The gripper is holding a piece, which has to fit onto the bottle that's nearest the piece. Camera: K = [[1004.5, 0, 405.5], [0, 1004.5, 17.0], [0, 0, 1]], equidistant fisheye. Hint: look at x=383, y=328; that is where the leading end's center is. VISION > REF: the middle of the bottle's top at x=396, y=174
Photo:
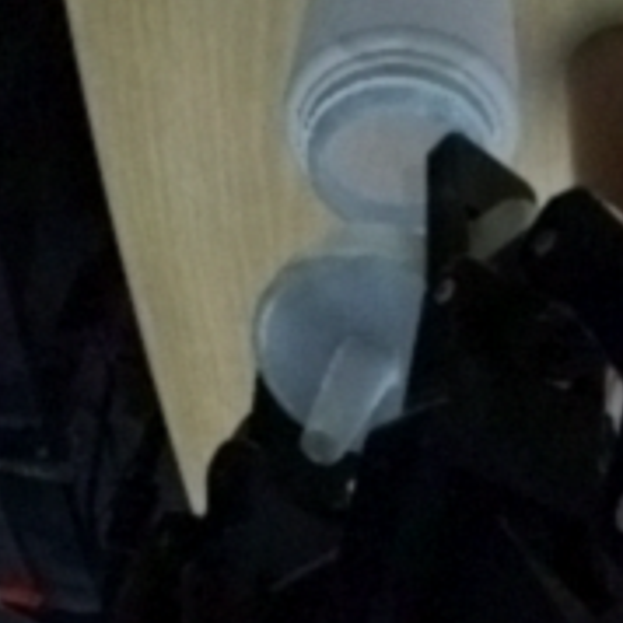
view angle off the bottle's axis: 42 degrees
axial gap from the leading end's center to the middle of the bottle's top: 3.51 cm
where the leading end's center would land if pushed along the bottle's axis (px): x=395, y=189
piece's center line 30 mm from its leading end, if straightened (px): x=370, y=480
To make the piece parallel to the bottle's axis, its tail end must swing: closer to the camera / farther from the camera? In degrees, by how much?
farther, 17 degrees
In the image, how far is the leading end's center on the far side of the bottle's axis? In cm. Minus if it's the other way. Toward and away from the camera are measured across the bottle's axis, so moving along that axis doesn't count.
+0.39
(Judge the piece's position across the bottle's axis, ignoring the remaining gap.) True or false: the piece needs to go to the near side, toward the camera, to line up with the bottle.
True
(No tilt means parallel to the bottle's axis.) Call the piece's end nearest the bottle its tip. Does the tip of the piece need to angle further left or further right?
Further left
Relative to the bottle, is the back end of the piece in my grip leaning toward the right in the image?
No
